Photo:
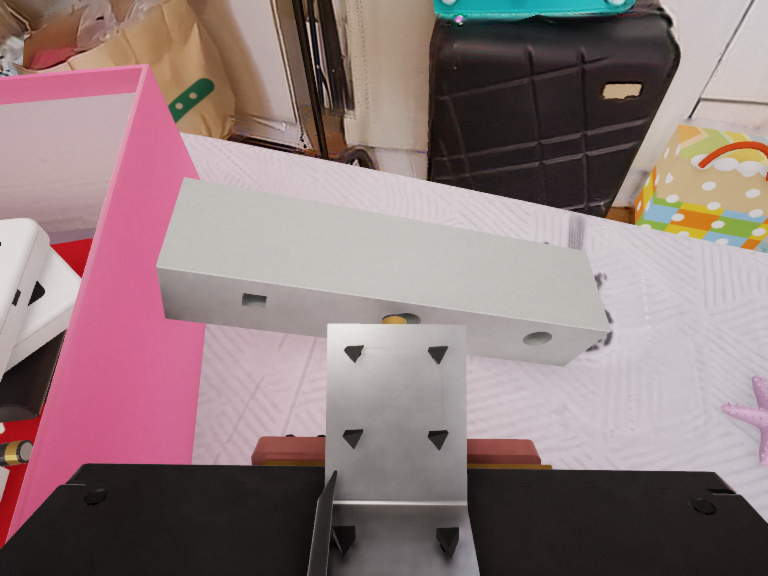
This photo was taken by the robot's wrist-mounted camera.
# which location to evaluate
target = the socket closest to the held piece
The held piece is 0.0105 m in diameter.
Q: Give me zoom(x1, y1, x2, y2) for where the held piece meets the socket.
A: zoom(340, 250, 440, 350)
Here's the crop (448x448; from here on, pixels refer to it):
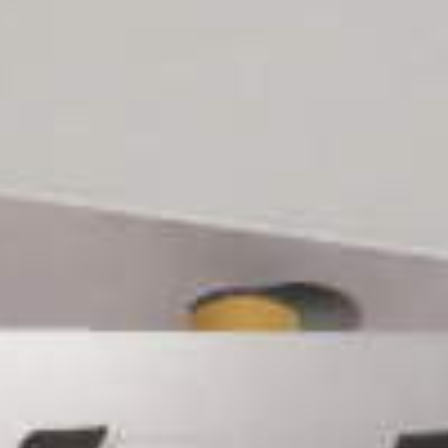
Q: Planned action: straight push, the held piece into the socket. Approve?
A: No. Swing the held piece's rear end 3° nearer to the camera, pivoting on its leading end. Shift the held piece 4.9 mm to the right and 9.8 mm further from the camera. Then guide it straight in.
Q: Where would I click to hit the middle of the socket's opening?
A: (293, 318)
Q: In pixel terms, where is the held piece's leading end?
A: (242, 311)
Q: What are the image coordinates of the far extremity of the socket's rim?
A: (294, 353)
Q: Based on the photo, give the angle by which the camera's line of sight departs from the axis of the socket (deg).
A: 59°
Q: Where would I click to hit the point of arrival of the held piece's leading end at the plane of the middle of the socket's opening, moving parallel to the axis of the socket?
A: (240, 268)
